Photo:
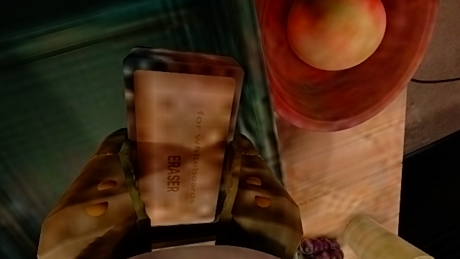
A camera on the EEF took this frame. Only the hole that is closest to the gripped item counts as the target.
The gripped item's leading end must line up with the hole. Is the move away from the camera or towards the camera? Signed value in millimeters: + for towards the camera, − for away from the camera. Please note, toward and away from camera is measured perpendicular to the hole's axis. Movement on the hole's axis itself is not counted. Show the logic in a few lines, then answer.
Leading end at (178, 210), hole at (182, 216)
Gap along the axis ≈ 11.7 mm
Pushed straight in, it lands at (177, 218)
Its miss has a component of 2.3 px towards the camera
Scale that way ≈ 1.06 px/mm
Offset = 2.3 / 1.06 = 2.2 mm
So: -2.2

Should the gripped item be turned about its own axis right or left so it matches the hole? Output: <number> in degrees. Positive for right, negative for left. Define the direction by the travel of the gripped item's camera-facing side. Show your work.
Across its leading end, its midline runs from (138, 212) to (215, 208)
Matched to the hole, that would run from (138, 213) to (215, 206)
So it's rolled about 3° left
So: 3

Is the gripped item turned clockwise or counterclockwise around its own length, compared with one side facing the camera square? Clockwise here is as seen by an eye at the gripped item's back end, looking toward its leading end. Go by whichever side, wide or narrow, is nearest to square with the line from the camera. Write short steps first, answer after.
Across its leading end, its midline runs from (138, 212) to (215, 208)
Square to the camera, that would run from (138, 210) to (215, 209)
So it's rolled about 3° counterclockwise
So: counterclockwise

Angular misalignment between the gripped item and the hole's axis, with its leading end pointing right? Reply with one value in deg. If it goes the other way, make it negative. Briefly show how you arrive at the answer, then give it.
Leading end at (178, 210)
50 mm back along its center line: (181, 159)
If it were straight, that would be at (181, 166)
The difference has a component of 1.0 px left
At about 1.45 px/mm, that's 1.0 / 1.45 = 0.7 mm
Its back end leans asin(0.7 / 50) = 1° that way, so its leading end points right
So: 1

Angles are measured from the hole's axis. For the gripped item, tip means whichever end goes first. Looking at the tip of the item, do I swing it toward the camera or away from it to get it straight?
Away

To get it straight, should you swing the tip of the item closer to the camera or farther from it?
farther
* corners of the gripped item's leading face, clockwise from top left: (141, 198), (213, 195), (218, 222), (135, 228)
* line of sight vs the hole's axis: 33°
